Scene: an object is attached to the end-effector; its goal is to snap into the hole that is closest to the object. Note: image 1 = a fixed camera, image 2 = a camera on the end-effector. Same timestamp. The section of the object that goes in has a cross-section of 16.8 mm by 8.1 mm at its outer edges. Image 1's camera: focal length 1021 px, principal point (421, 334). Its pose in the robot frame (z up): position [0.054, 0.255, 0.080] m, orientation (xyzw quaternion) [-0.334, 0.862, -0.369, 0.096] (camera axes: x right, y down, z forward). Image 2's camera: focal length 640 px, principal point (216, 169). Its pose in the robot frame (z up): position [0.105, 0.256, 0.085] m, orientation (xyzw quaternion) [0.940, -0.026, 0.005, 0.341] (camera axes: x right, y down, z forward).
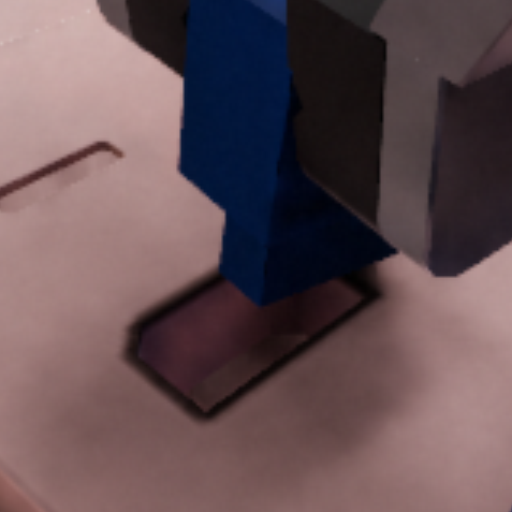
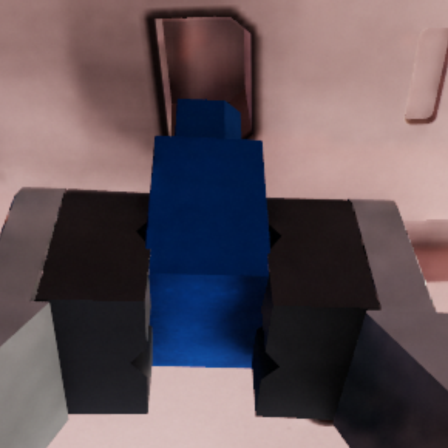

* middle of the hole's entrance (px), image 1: (248, 315)
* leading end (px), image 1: (304, 256)
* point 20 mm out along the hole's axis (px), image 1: (238, 126)
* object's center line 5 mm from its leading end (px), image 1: (313, 210)
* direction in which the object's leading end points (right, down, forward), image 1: [-0.22, 0.76, 0.61]
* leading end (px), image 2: (207, 145)
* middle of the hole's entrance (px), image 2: (207, 89)
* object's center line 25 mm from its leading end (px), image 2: (204, 321)
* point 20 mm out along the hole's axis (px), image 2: (210, 193)
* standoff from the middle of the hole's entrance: 3.2 mm
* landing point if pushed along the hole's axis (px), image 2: (206, 131)
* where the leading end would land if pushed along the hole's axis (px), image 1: (304, 282)
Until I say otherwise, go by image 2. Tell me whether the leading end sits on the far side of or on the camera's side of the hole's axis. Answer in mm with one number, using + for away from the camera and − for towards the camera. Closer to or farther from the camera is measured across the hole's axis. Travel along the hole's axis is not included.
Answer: +6.6
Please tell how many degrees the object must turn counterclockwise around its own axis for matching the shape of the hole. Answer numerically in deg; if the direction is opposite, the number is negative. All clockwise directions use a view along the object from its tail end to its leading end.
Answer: +5
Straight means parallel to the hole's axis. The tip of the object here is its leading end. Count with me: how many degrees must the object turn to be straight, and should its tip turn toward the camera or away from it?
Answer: 10 degrees, away from the camera.
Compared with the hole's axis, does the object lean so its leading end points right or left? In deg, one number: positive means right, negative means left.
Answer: +2
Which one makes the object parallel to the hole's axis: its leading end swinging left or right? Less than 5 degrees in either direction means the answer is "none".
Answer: none
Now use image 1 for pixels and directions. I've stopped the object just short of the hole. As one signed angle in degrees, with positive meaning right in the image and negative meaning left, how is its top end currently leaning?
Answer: 9°
